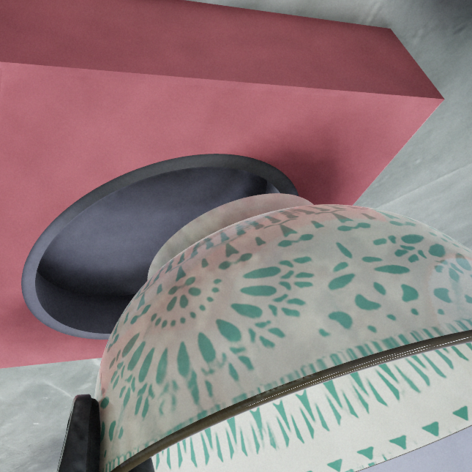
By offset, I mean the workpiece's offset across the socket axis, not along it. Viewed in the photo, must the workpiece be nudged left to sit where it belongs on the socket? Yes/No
Yes

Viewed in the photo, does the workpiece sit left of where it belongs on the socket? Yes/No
No
